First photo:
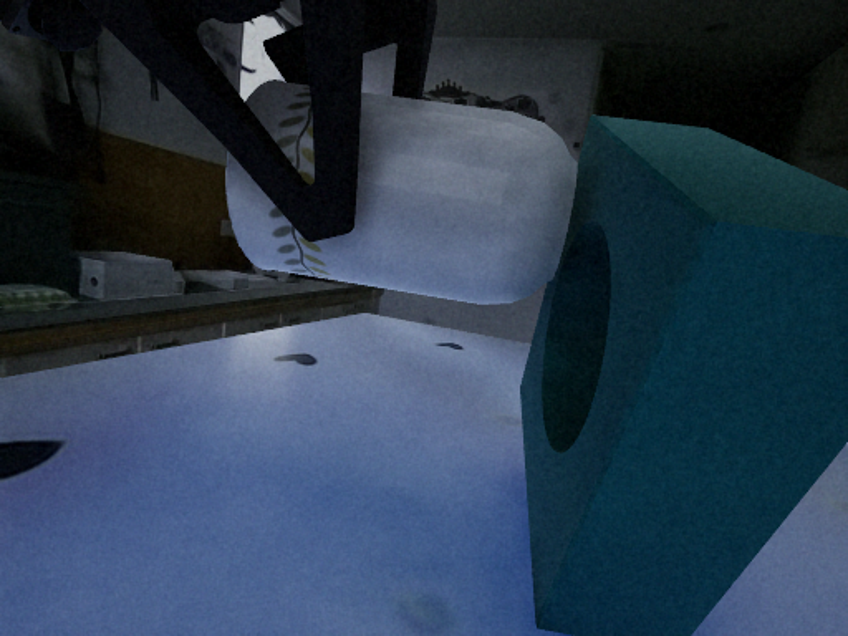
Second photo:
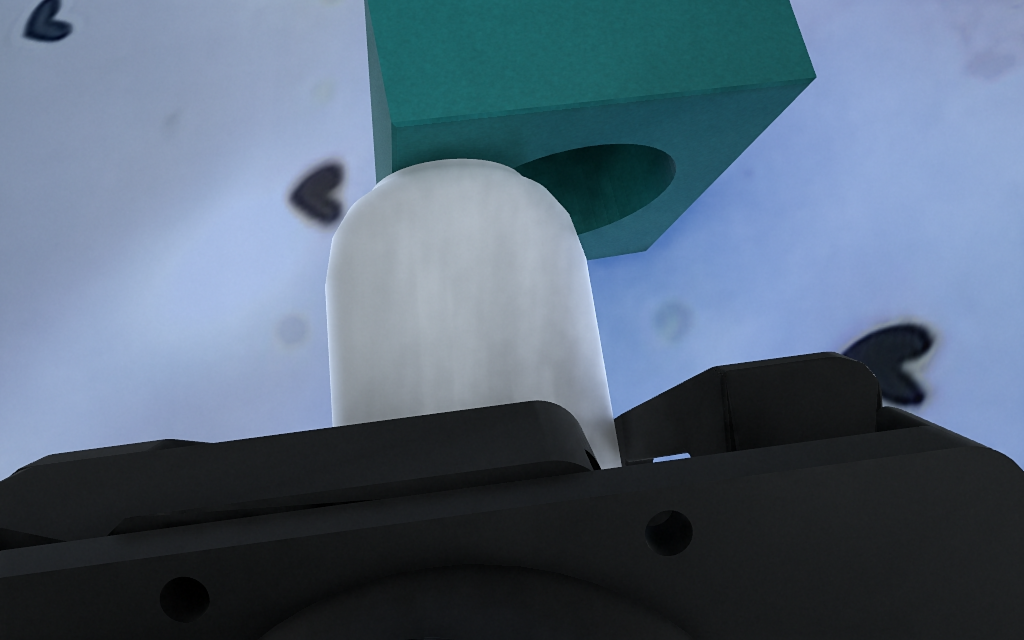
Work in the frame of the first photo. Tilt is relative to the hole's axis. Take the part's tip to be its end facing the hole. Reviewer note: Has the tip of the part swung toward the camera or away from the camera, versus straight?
The tip has swung 5° toward the camera.
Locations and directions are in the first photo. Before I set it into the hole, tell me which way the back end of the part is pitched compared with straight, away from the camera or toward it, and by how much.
Away from the camera by 5°
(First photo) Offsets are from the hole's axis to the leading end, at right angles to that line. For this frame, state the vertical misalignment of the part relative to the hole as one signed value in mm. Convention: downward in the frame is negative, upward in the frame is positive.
+33.0 mm
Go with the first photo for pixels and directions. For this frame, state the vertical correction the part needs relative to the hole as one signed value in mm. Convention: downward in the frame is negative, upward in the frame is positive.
-33.0 mm
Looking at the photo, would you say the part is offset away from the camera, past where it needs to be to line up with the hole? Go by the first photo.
Yes
